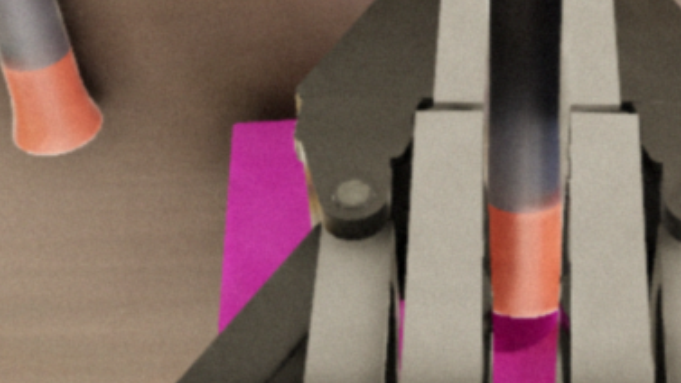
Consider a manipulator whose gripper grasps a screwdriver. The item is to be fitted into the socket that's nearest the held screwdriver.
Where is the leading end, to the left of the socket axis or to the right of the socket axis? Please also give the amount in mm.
3.3 mm right
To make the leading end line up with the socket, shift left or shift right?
Left
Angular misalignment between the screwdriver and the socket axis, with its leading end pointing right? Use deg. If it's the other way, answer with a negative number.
1
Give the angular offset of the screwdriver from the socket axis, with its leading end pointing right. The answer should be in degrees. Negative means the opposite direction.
1
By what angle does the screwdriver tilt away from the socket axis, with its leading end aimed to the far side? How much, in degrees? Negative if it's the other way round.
-13
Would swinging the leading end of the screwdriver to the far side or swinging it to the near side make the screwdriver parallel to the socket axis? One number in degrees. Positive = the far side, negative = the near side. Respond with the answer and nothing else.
13
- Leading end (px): (522, 291)
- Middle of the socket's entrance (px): (501, 310)
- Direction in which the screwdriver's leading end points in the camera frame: [-0.01, 0.90, 0.43]
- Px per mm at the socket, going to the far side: 4.6
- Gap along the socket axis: 3.9 mm
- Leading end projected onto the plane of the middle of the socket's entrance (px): (522, 308)
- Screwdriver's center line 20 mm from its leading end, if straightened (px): (525, 196)
